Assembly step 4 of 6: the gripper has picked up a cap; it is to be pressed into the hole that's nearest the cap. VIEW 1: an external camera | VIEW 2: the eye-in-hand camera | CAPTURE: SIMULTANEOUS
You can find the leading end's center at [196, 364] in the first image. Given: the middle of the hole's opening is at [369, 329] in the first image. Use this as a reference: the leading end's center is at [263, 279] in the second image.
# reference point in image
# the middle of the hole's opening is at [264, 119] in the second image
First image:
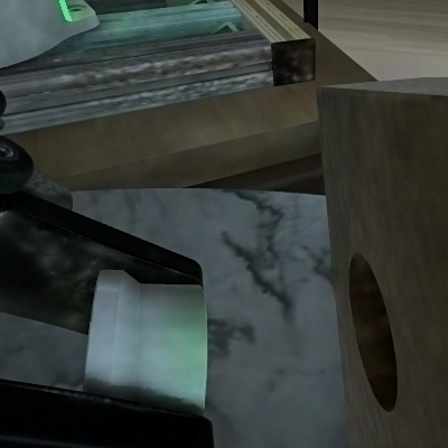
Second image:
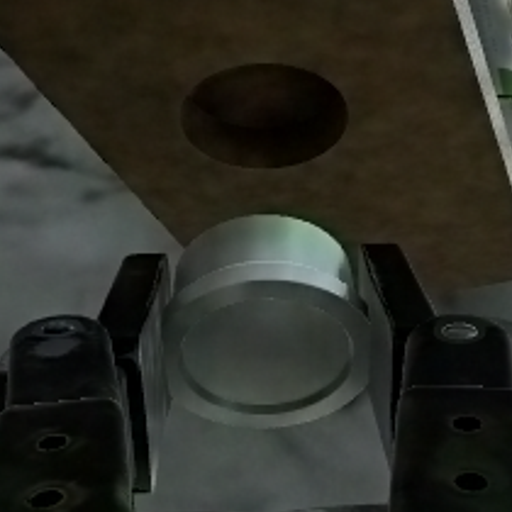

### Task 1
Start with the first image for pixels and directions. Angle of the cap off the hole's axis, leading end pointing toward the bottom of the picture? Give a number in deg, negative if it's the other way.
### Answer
9

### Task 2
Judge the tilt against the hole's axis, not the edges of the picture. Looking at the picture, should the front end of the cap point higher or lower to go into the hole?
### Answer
higher

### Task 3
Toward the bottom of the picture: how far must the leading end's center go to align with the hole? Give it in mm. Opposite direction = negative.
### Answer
0.3

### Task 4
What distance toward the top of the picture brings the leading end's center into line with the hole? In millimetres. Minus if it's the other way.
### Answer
-0.3

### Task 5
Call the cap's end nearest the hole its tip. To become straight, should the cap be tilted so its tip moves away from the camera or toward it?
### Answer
It should be tilted so its tip moves toward the camera.

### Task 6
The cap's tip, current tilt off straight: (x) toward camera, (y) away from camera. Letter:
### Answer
y
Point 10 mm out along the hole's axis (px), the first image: [320, 340]
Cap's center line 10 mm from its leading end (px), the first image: [136, 368]
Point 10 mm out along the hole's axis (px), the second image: [264, 164]
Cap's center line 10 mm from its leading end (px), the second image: [264, 325]
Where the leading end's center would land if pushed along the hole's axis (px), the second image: [261, 120]
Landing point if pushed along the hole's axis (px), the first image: [369, 328]

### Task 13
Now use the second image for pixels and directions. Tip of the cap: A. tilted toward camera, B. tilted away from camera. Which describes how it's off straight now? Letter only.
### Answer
B
